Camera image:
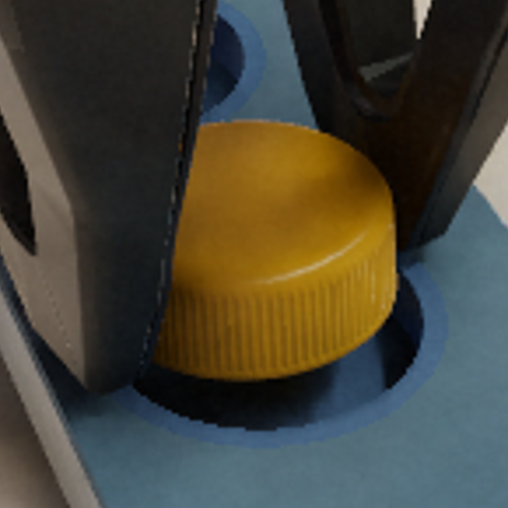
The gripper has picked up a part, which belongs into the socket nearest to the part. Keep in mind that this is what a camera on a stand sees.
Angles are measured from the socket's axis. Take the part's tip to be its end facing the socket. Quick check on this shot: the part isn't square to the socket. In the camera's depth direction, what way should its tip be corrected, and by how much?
Away from the camera, 3°
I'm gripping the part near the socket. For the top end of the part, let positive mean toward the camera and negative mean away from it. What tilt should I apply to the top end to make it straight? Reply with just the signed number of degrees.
3
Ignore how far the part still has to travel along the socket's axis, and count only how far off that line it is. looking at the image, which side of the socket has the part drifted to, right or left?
left
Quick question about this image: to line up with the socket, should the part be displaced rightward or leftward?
It should be displaced rightward.
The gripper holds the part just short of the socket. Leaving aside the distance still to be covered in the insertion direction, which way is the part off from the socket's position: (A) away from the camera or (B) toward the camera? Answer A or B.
A
